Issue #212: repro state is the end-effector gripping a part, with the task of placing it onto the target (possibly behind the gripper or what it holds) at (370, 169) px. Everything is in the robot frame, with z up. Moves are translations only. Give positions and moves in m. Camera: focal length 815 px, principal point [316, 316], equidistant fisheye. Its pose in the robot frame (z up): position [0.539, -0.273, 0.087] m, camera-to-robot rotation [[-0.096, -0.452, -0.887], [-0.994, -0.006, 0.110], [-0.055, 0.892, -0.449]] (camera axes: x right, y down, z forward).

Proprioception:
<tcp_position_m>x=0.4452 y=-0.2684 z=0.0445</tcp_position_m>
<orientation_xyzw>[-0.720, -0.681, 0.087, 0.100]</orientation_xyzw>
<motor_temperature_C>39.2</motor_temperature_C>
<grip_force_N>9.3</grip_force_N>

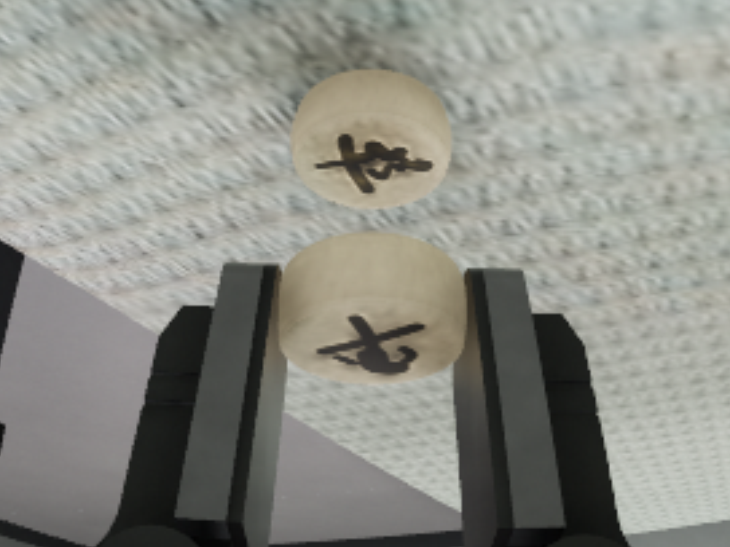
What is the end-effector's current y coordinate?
-0.2684 m

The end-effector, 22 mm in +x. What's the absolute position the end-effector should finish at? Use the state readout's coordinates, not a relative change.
x=0.4672 y=-0.2684 z=0.0445
